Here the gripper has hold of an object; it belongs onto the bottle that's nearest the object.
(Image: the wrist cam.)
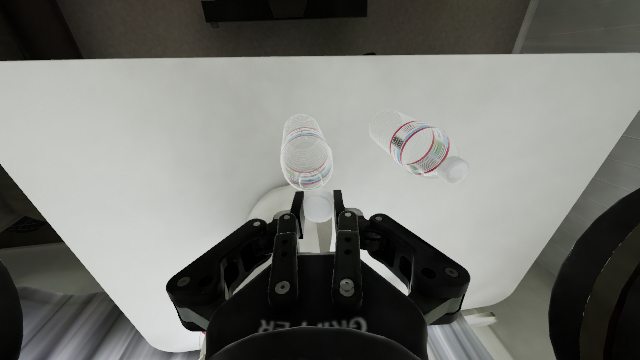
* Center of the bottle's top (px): (311, 185)
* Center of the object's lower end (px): (318, 202)
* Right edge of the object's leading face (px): (334, 199)
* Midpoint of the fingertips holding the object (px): (318, 200)
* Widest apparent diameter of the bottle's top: 23 px
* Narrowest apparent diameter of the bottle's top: 20 px
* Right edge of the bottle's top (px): (322, 182)
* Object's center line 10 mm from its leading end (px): (318, 208)
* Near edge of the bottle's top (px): (309, 175)
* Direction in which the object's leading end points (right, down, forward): [0.00, -0.42, 0.91]
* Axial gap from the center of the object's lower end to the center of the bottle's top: 26.9 mm
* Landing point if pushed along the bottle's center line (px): (315, 186)
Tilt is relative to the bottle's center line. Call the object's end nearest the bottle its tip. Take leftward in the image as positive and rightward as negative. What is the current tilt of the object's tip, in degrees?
-6.4°
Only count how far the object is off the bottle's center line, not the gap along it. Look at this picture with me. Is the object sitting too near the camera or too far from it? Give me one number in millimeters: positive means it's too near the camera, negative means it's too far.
-2.7 mm
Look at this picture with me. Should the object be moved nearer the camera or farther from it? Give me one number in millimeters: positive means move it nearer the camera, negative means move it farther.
+2.7 mm
